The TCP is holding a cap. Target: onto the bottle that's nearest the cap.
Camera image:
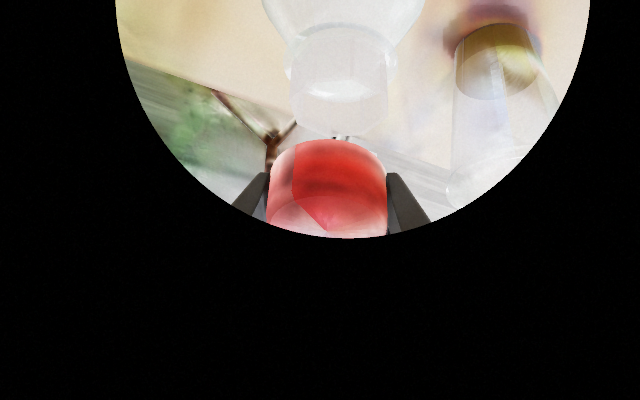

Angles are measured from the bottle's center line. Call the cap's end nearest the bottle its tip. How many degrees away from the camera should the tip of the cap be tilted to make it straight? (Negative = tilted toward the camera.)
-10.2°
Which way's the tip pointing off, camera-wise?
Away from the camera.
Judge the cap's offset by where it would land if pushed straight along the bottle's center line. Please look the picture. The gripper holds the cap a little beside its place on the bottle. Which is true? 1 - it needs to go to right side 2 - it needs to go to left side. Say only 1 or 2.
1
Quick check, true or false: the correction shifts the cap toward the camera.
True
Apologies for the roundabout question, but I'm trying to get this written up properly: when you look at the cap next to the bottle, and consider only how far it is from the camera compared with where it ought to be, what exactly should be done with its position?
Move it closer to the camera
